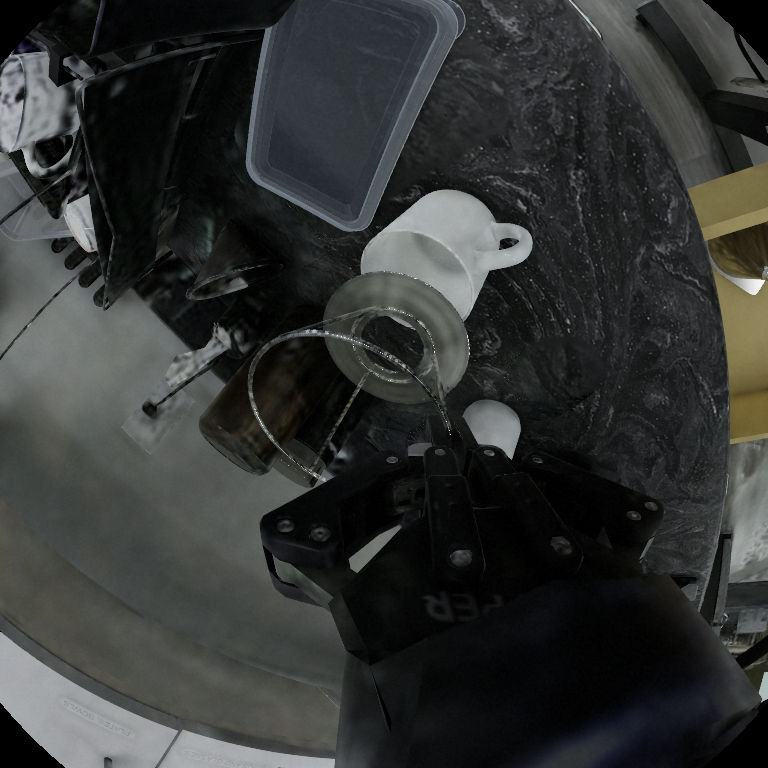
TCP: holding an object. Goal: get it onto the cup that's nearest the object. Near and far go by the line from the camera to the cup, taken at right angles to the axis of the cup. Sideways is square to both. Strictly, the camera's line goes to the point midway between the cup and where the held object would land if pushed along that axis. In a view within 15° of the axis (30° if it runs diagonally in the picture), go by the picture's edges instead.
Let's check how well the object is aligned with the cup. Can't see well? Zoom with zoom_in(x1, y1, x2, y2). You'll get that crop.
zoom_in(270, 200, 620, 550)
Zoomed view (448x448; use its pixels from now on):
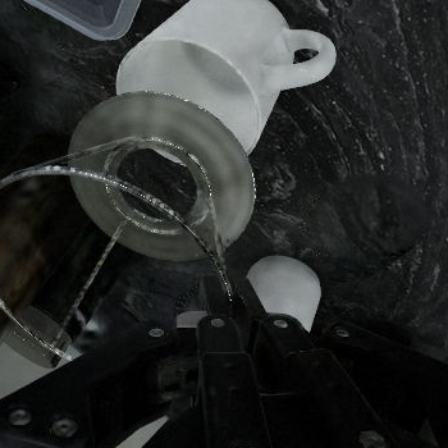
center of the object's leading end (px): (156, 184)
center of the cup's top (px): (184, 109)
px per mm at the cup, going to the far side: 1.5
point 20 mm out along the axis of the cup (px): (167, 132)
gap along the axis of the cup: 27 mm
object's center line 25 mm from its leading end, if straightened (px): (133, 219)
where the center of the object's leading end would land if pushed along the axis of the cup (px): (178, 151)

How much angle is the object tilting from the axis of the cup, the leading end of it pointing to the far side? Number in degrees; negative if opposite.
+16

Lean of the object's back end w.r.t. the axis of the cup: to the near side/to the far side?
near side

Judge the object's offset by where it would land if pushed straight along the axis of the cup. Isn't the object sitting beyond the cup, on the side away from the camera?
Yes

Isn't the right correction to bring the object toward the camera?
Yes
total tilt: 16°
